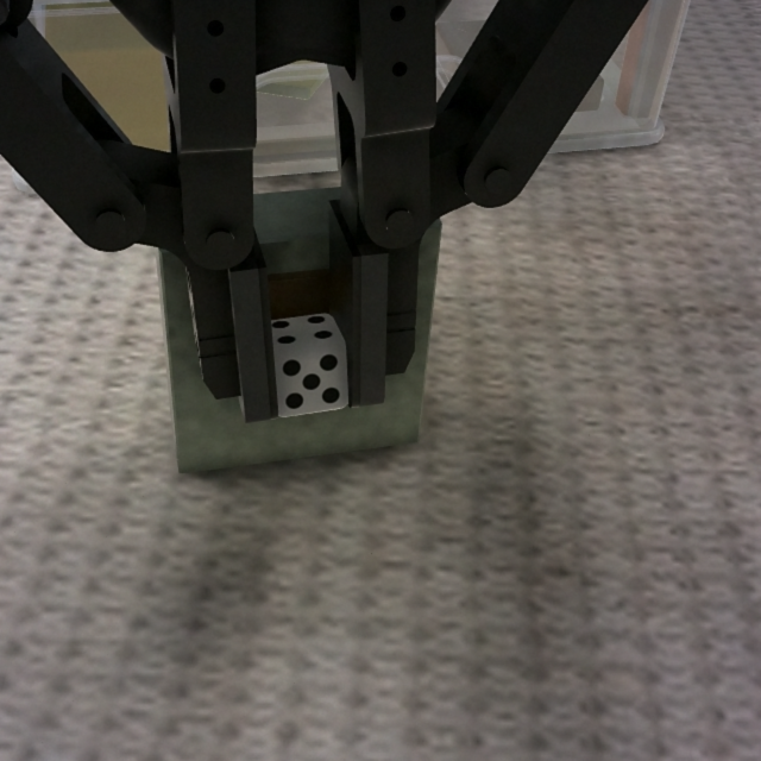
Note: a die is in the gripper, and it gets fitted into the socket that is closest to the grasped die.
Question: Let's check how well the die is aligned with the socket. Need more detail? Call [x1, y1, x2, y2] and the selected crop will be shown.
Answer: [160, 260, 360, 460]
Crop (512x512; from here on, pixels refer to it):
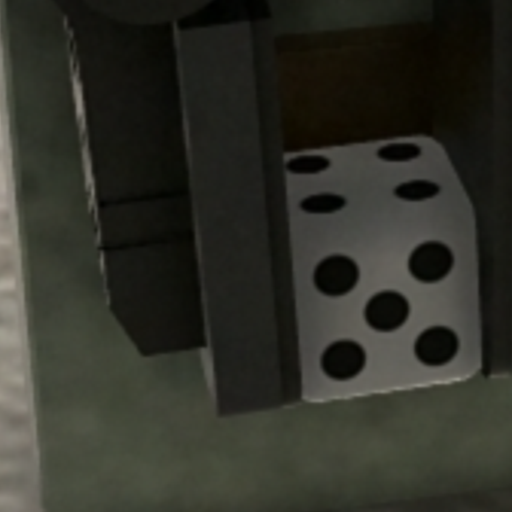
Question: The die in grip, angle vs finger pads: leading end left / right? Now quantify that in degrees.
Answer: 0°
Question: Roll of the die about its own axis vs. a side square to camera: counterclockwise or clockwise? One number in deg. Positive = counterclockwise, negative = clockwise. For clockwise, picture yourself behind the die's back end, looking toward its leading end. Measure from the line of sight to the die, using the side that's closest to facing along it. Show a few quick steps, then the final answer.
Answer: Across its leading end, its midline runs from (258, 238) to (444, 211)
Square to the camera, that would run from (264, 260) to (439, 189)
So it's rolled about 16° clockwise
Final answer: -16
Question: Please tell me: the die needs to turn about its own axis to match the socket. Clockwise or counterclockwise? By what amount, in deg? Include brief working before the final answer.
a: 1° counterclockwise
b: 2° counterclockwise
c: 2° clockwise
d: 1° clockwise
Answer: Across its leading end, its midline runs from (258, 238) to (444, 211)
Matched to the socket, that would run from (258, 235) to (444, 214)
So it's rolled about 2° counterclockwise
Final answer: c
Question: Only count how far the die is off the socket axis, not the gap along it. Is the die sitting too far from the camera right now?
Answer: Yes
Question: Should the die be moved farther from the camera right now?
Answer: No
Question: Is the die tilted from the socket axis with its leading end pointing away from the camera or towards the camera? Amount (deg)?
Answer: away, 14°
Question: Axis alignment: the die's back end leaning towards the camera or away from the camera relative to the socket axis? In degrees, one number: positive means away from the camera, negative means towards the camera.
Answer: -14
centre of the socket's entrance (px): (342, 143)
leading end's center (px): (351, 224)
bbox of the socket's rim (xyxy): [220, 35, 462, 247]
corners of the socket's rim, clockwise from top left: (220, 59), (462, 35), (455, 221), (225, 247)
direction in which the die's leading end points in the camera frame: [-0.23, -0.45, 0.86]
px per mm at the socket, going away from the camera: 9.3
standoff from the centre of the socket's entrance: 5.4 mm
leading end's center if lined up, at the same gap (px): (353, 183)
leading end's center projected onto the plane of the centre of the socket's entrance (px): (340, 183)
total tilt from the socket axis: 15°
